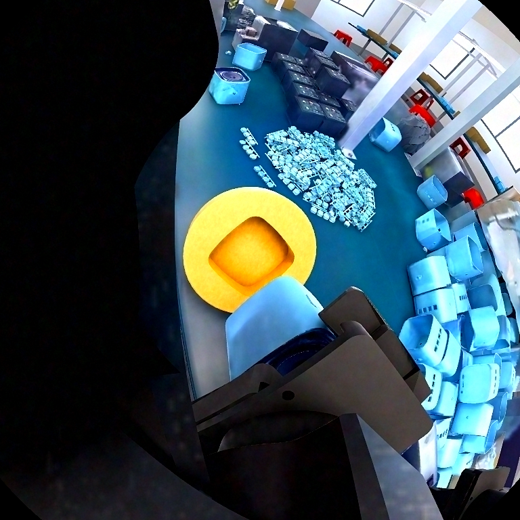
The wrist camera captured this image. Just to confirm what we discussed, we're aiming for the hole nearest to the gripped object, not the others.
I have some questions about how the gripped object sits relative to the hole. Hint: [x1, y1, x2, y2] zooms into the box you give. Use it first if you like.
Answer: [90, 150, 370, 430]
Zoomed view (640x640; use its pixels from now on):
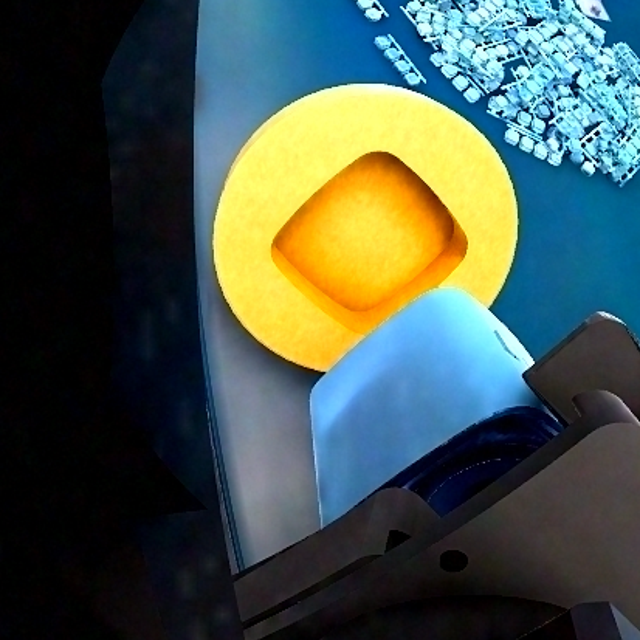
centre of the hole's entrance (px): (372, 249)
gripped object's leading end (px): (430, 392)
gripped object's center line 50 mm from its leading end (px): (469, 491)
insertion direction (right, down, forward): [-0.20, -0.42, 0.89]
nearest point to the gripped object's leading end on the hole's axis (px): (409, 338)
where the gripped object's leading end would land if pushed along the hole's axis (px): (391, 296)
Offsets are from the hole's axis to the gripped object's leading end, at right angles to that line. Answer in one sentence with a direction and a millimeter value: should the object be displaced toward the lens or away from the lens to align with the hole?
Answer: It should be displaced 27.5 mm toward the lens.
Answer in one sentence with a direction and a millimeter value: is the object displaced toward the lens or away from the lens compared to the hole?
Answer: It is displaced 27.5 mm away from the lens.
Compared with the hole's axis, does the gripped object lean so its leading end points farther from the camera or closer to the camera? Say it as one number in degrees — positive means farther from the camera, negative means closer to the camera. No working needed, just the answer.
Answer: 2.3
